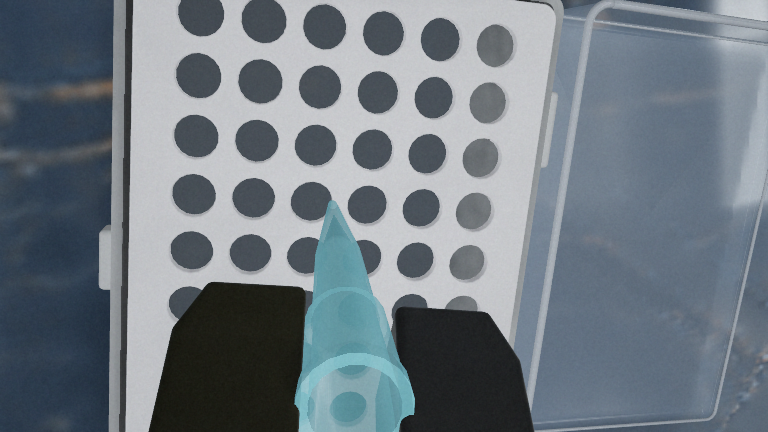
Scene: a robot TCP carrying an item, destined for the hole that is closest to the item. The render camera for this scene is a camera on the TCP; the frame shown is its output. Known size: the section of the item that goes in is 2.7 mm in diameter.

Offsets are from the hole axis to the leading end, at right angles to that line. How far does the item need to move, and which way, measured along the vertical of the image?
0.9 mm toward the bottom
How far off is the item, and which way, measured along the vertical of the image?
0.9 mm toward the top
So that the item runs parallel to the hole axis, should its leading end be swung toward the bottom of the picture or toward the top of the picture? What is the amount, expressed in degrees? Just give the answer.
down, 0.5°
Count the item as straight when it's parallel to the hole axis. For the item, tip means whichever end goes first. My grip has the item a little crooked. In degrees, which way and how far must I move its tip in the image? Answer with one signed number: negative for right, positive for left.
4.6°
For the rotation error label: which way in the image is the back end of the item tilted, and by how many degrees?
Left, 4.6°
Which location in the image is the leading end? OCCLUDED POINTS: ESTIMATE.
[332, 204]
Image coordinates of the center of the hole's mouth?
[311, 202]
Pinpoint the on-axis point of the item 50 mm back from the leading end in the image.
[344, 311]
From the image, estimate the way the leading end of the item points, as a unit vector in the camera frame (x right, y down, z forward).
[-0.10, -0.24, 0.97]
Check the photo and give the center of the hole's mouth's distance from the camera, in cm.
12.5 cm
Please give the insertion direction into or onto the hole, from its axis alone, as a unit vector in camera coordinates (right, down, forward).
[-0.18, -0.23, 0.96]
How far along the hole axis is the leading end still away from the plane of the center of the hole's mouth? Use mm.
Can't tell exactly from nearly end-on: about 0 to 9 mm. A look from the side would help.
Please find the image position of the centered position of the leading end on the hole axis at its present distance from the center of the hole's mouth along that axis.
[314, 210]
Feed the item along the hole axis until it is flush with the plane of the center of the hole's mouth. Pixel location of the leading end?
[329, 197]
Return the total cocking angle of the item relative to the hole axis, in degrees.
4.7°
